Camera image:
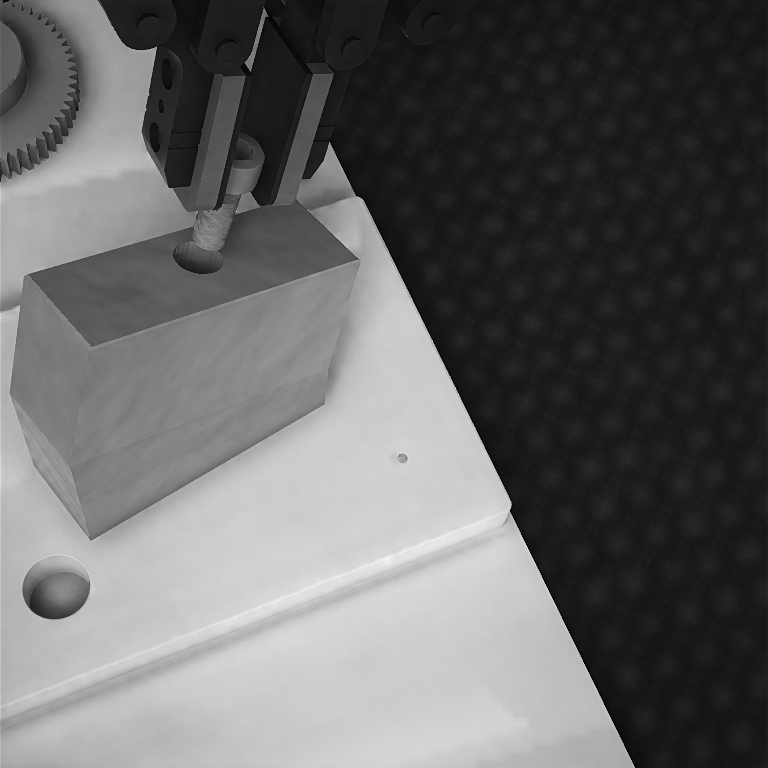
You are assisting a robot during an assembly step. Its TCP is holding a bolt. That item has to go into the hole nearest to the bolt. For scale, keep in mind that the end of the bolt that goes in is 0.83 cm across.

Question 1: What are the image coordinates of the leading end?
[207, 238]

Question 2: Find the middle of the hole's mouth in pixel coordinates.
[198, 257]

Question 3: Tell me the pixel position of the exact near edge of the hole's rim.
[194, 273]

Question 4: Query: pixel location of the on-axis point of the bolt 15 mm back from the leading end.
[223, 192]

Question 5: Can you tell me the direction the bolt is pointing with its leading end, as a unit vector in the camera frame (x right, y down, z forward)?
[-0.31, 0.63, 0.71]

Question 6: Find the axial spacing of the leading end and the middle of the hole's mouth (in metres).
0.0034

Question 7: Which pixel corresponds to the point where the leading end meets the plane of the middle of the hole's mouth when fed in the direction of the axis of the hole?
[205, 249]

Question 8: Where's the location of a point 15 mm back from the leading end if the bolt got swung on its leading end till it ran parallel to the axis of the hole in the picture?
[219, 187]

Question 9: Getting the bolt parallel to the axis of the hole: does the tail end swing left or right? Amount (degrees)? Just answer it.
4° left

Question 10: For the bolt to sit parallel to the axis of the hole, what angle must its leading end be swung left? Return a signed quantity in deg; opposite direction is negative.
-4

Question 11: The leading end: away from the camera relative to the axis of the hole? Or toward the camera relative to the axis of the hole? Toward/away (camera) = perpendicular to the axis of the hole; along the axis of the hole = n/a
Away

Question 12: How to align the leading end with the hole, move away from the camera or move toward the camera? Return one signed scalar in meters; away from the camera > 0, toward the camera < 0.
-0.0036

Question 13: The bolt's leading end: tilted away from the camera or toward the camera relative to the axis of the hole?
Away
